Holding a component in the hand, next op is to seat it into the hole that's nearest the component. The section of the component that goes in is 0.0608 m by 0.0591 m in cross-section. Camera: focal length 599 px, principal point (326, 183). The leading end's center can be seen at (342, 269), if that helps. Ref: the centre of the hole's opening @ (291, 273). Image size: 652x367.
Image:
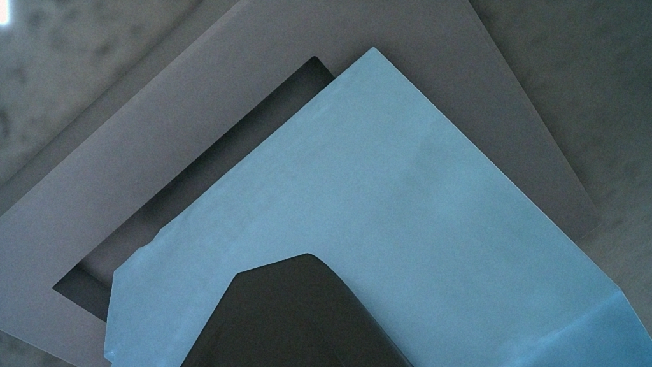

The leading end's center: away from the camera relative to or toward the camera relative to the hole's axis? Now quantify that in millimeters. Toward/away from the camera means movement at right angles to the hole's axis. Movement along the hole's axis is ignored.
toward, 3.7 mm
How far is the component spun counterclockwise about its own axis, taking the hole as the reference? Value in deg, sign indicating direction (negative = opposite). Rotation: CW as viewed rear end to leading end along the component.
-1
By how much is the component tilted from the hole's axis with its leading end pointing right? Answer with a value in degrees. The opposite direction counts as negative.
2
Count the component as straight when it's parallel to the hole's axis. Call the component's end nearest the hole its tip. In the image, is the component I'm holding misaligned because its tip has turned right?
Yes
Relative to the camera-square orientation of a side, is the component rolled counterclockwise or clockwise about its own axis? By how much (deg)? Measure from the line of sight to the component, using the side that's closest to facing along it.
counterclockwise, 22°
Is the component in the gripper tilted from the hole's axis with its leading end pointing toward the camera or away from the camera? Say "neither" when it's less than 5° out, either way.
away
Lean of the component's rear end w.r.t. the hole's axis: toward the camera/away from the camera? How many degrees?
toward, 7°
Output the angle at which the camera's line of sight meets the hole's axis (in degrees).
44°
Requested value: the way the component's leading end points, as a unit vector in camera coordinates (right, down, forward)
[-0.19, -0.46, 0.87]
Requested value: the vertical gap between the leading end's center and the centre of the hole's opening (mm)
7.5 mm
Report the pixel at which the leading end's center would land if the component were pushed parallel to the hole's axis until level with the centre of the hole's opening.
(332, 244)
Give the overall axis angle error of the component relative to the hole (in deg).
7°
